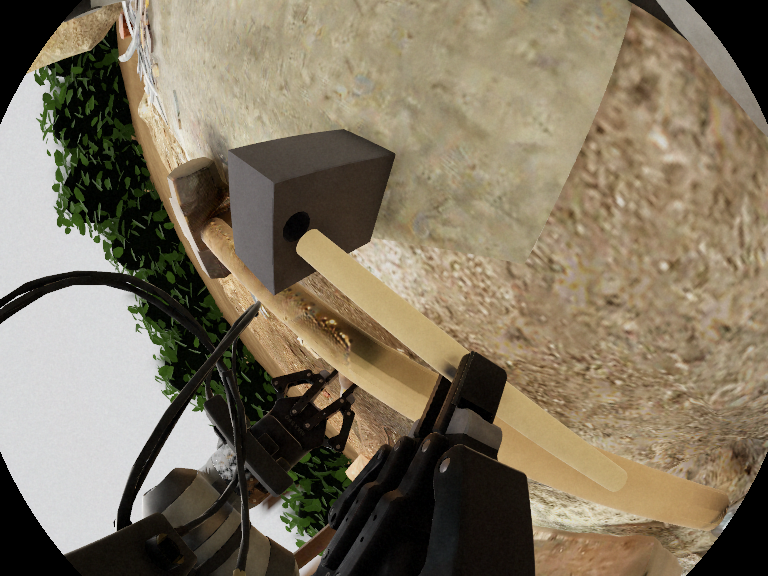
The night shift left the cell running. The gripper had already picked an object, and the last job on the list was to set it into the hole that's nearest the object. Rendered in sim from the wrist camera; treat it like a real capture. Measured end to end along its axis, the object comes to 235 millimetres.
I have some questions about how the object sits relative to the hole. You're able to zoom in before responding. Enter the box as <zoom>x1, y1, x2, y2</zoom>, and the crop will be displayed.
<zoom>230, 170, 400, 340</zoom>
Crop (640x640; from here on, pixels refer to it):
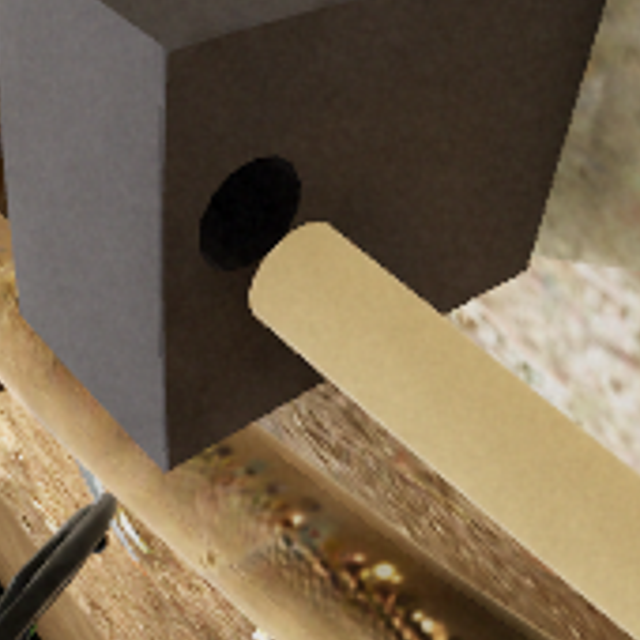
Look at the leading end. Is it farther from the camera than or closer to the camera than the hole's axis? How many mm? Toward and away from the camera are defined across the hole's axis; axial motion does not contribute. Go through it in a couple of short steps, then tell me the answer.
Leading end at [282, 262], hole at [250, 214]
Gap along the axis ≈ 3.1 mm
Pushed straight in, it lands at [266, 249]
Its miss has a component of 34.0 px farther from the camera
Scale that way ≈ 5.0 px/mm
Offset = 34.0 / 5.0 = 6.8 mm
Answer: 6.8 mm farther
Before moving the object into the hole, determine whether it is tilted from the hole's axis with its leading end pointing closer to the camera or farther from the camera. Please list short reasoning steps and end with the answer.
If it were straight, the object would be seen about 54° from end-on
It's seen about 68° from end-on
Its tail end leans 68 - 54 = 14° farther from the camera, so its leading end points closer to the camera
Answer: closer
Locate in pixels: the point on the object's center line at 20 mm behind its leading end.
[406, 361]
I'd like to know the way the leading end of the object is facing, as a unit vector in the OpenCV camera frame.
[-0.78, -0.62, 0.07]
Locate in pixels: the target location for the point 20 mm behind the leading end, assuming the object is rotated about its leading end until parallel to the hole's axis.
[393, 354]
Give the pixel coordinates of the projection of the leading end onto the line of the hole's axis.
[267, 227]
